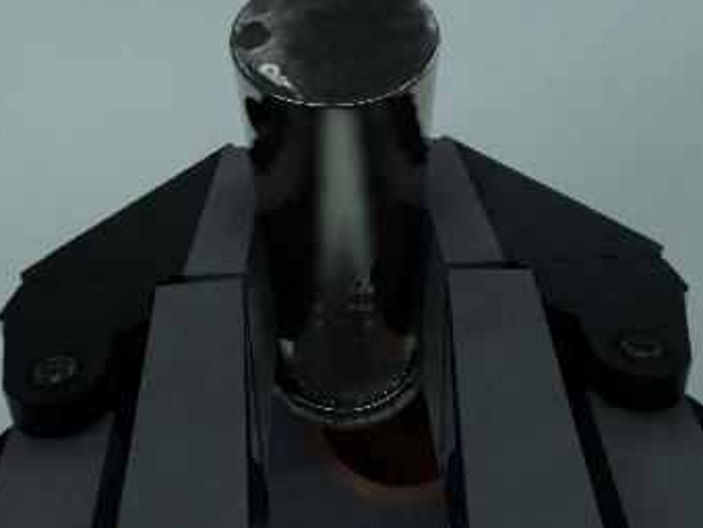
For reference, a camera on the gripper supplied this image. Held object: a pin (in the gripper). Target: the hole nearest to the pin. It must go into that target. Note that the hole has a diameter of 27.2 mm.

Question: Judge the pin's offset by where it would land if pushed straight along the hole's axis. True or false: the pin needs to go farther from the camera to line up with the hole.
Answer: False

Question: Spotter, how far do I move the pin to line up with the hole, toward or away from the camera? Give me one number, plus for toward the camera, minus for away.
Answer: +1.9 mm

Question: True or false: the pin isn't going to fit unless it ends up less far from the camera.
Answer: True

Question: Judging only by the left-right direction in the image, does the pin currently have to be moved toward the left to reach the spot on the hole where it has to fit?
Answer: No

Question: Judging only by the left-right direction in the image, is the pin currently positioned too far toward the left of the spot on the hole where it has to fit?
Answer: Yes

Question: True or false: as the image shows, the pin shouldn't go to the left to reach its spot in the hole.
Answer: True
